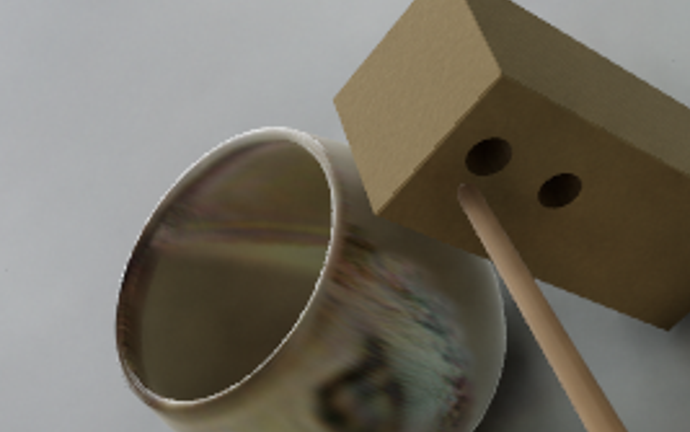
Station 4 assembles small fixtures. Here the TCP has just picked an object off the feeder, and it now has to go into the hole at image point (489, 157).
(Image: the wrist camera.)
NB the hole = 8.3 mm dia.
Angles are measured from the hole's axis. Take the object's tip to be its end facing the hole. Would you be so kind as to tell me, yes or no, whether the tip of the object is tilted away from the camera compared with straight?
Yes

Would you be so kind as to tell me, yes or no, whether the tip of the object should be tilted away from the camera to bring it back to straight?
No

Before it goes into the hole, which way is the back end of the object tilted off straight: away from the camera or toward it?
The back end is tilted 6° toward the camera.

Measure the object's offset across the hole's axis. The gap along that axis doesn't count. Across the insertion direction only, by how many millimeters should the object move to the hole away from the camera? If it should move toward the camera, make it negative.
-2.2 mm

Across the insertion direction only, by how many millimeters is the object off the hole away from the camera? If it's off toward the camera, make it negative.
+2.2 mm

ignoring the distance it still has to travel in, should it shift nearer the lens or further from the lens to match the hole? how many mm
nearer the lens, 2.2 mm

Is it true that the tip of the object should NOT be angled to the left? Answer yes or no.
yes

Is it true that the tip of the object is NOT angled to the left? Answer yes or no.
no

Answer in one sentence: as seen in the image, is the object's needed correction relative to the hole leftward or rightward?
Its needed correction is rightward.

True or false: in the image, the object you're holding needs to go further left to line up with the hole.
False

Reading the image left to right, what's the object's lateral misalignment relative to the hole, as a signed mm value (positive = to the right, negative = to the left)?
-5.9 mm
